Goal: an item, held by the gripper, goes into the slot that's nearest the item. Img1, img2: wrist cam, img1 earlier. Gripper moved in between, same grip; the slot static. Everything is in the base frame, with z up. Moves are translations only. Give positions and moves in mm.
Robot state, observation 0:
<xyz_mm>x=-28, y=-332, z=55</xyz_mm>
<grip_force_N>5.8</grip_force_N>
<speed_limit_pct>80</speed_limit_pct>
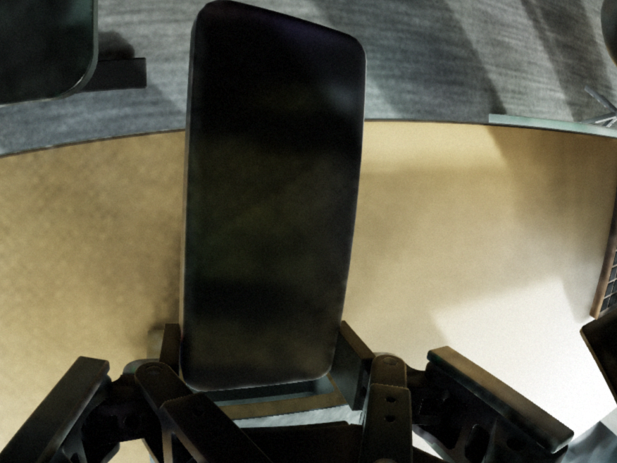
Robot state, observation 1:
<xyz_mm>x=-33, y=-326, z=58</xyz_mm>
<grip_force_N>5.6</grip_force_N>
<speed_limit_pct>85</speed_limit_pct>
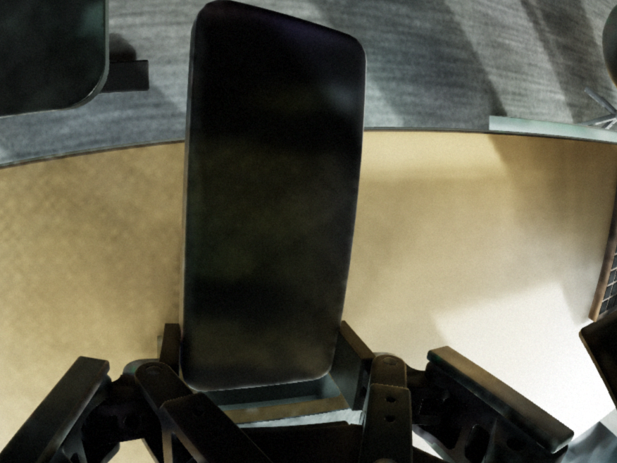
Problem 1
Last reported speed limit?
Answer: 85%

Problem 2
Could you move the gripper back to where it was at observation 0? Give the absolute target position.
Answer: x=-28, y=-332, z=55
